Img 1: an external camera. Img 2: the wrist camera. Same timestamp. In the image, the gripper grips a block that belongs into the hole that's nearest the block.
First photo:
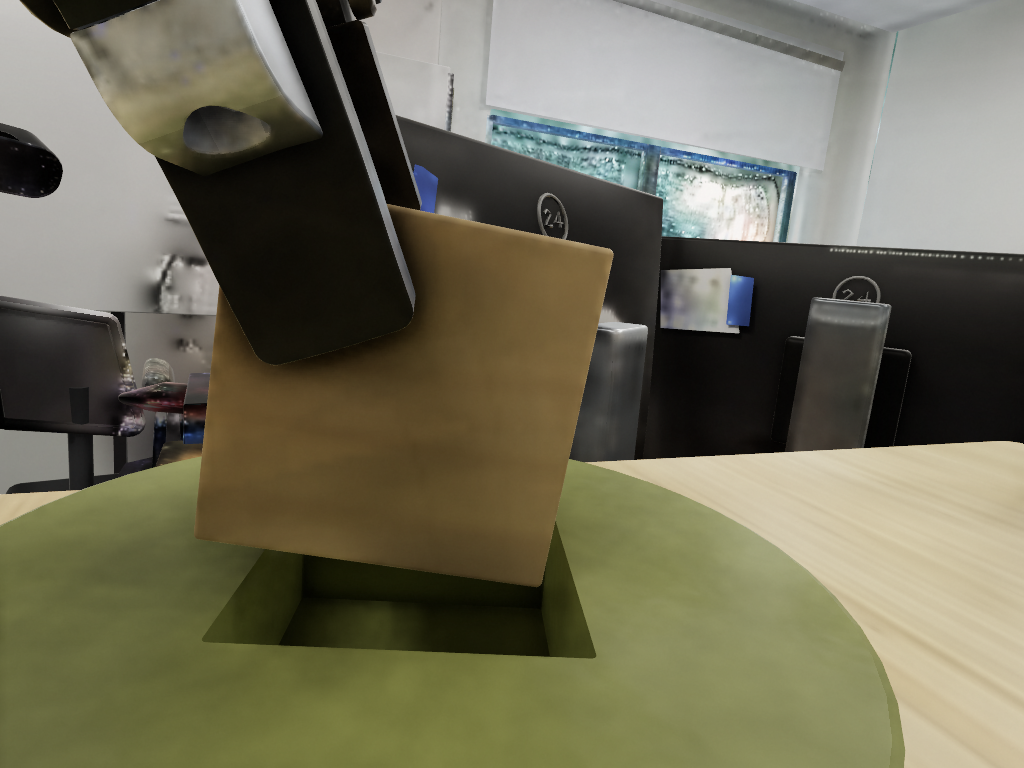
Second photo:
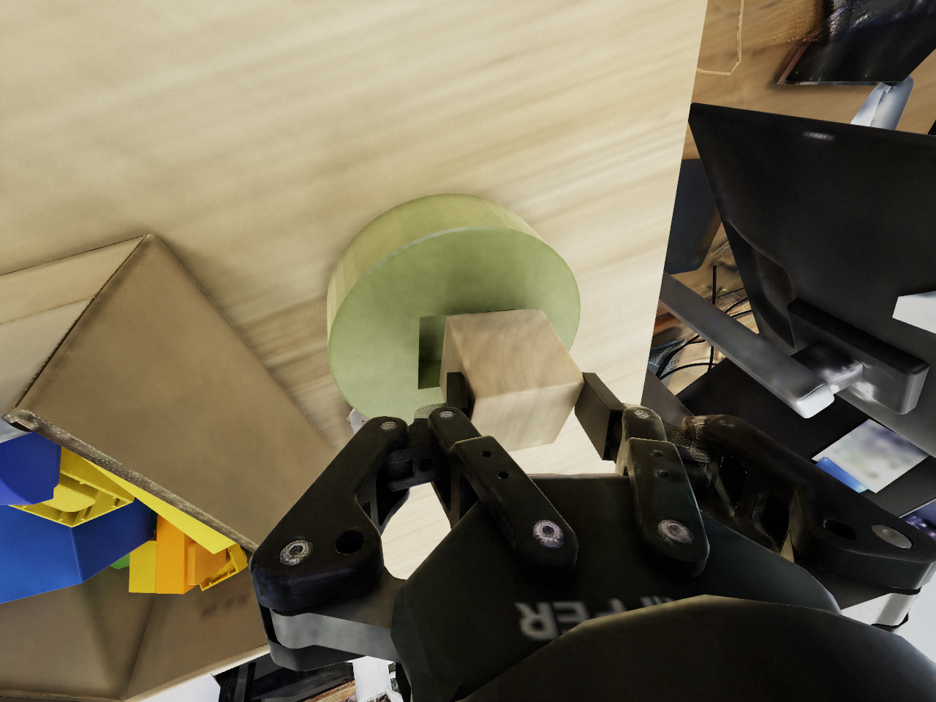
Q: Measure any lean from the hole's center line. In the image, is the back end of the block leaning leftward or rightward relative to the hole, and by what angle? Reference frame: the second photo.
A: Leftward, 3°

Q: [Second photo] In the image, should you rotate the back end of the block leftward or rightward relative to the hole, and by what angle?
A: Rightward, 3°

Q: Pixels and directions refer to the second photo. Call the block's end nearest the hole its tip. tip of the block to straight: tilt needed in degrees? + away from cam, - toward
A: +5°

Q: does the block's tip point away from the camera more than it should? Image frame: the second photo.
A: no

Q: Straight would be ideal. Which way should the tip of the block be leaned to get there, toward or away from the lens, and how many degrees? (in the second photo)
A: Away from the lens, 5°

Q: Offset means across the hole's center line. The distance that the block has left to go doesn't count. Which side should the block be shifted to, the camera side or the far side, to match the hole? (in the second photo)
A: The far side, 1 mm.

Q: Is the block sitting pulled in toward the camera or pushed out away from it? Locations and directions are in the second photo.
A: Pulled in toward the camera, 1 mm.

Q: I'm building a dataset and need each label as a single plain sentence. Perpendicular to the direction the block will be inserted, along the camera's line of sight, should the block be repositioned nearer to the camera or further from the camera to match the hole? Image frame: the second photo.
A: It should be repositioned further from the camera.

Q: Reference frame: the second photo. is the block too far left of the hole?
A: no

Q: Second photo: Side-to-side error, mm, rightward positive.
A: 13 mm
